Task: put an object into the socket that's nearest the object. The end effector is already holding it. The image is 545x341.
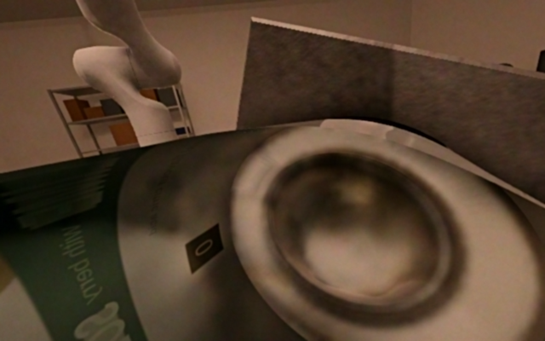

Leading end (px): [336, 234]
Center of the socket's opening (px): [342, 219]
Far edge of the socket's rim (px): [320, 281]
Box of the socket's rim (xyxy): [261, 117, 493, 302]
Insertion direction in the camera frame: [0.51, -0.32, 0.79]
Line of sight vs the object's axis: 35°
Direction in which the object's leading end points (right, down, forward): [0.53, -0.24, 0.81]
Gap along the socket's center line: 9.0 mm
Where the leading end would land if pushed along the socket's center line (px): [342, 218]
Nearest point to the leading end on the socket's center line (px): [336, 236]
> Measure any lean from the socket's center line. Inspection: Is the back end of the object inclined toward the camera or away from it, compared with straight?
The back end is inclined 5° toward the camera.
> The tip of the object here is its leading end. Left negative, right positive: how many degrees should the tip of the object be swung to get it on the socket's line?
-2°
